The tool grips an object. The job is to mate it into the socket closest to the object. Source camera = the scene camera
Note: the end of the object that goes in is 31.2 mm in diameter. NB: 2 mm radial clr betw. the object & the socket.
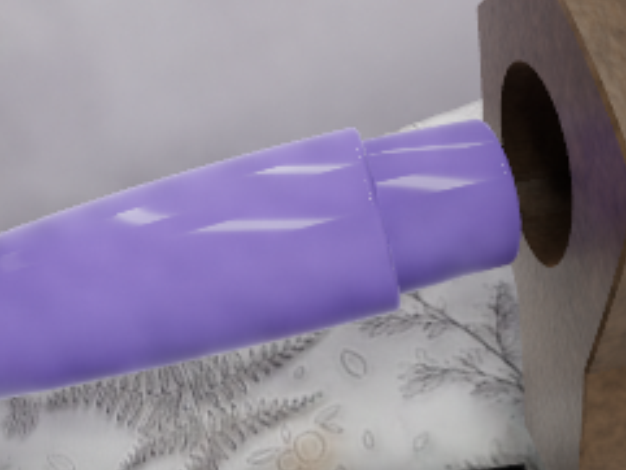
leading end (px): [496, 190]
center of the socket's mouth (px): [531, 164]
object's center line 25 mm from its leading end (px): [350, 225]
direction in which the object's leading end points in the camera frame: [0.97, -0.24, -0.09]
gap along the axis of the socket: 7.1 mm
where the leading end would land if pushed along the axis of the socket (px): [536, 184]
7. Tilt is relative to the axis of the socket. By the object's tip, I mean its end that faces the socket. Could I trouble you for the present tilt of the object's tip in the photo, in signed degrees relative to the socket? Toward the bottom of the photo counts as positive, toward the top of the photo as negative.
-4°
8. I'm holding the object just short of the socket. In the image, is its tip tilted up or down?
Up
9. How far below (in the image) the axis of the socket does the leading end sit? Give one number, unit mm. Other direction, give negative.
3.4
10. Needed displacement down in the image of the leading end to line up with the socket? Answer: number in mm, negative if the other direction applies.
-3.4
